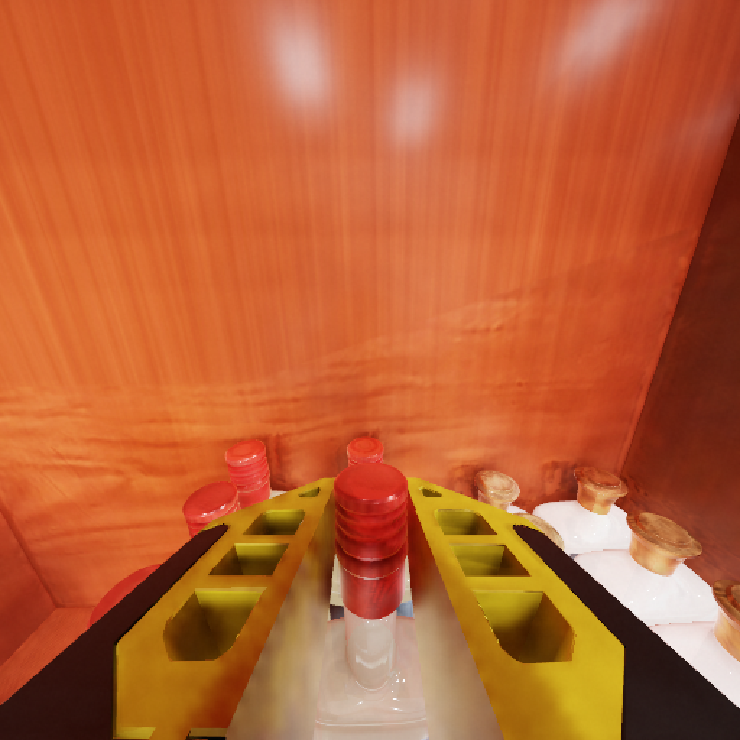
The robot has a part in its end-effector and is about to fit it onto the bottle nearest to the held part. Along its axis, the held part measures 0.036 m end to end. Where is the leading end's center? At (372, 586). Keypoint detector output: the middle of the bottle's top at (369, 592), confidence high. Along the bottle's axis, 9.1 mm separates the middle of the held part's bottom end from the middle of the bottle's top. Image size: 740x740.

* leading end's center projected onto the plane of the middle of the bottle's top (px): (372, 605)
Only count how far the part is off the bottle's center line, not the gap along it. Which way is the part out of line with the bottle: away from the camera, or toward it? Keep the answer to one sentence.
It is out of line toward the camera.
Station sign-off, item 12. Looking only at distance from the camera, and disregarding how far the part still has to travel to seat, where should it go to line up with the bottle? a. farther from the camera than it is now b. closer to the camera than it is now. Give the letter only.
a
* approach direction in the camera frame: [0.02, 0.95, 0.30]
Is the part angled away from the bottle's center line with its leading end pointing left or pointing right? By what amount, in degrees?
1 degree left
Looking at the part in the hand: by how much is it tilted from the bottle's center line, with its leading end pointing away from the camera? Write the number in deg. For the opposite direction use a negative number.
-11
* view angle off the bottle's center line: 32 degrees
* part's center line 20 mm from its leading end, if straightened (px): (370, 538)
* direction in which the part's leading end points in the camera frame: [0.01, 0.99, 0.12]
